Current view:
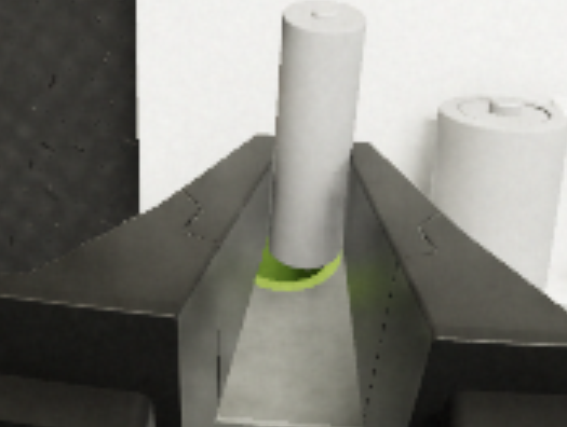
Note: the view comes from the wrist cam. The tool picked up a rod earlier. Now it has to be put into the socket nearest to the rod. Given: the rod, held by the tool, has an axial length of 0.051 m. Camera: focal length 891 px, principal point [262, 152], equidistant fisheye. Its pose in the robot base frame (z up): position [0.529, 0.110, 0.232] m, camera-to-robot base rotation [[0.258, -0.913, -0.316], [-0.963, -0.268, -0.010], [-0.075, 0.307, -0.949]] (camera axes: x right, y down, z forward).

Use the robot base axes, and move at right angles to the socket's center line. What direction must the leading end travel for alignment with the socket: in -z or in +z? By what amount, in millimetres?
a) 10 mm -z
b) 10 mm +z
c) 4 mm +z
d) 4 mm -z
a

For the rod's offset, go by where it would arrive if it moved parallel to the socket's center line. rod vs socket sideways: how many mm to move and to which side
4 mm, left

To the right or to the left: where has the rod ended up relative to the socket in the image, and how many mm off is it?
To the right, 4 mm

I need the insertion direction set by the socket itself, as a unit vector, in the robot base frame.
[-0.93, -0.20, -0.32]

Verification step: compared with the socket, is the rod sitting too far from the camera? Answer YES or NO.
NO

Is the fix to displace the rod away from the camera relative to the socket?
Yes

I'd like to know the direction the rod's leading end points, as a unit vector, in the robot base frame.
[-0.95, -0.19, -0.23]

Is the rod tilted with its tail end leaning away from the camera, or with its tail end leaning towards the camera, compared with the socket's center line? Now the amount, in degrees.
5° away

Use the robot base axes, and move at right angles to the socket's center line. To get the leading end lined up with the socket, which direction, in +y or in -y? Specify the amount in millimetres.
5 mm +y

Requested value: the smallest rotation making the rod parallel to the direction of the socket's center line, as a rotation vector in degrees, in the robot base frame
[1, -5, 1]
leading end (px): [303, 248]
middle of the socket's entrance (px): [284, 249]
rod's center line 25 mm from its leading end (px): [314, 140]
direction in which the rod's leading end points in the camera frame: [-0.05, 0.85, 0.52]
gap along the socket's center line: 10 mm
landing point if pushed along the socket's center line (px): [301, 283]
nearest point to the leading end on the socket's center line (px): [286, 214]
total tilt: 5°
